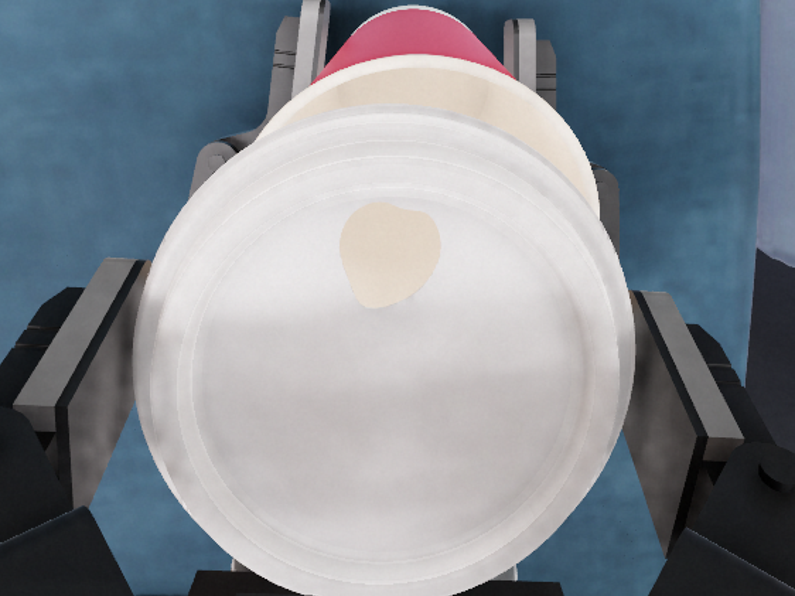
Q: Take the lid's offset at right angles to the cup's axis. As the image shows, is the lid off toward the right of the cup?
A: No

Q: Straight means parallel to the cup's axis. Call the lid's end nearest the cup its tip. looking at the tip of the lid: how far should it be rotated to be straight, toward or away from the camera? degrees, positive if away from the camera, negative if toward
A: -12°

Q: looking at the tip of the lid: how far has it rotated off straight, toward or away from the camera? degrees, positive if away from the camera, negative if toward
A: +12°

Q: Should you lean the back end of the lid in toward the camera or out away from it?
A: away
